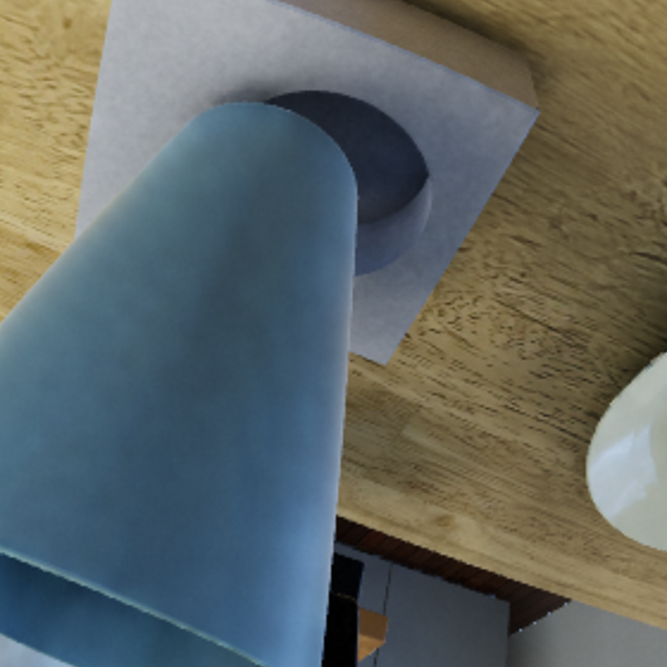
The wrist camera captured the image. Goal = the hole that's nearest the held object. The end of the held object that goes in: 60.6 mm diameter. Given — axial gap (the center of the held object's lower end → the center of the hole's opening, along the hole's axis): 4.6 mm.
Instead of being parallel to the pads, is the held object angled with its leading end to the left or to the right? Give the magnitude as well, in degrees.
Right, 7°
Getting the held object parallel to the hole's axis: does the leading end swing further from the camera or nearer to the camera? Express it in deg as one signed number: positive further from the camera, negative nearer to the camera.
8
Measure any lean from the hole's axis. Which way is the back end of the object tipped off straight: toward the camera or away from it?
The back end is tipped away from the camera.
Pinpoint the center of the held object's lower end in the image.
(263, 180)
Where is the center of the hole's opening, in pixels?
(321, 191)
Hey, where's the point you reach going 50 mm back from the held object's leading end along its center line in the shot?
(204, 313)
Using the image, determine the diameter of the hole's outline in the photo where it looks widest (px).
219 px
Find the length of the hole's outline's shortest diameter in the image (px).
183 px
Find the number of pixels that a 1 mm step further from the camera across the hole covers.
3.0
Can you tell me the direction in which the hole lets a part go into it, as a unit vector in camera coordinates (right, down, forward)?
[0.24, -0.69, 0.68]
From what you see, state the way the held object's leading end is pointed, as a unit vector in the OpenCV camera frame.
[0.27, -0.77, 0.58]
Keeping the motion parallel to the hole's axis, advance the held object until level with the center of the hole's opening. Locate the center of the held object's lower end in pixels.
(267, 172)
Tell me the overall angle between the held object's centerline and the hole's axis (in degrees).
8°
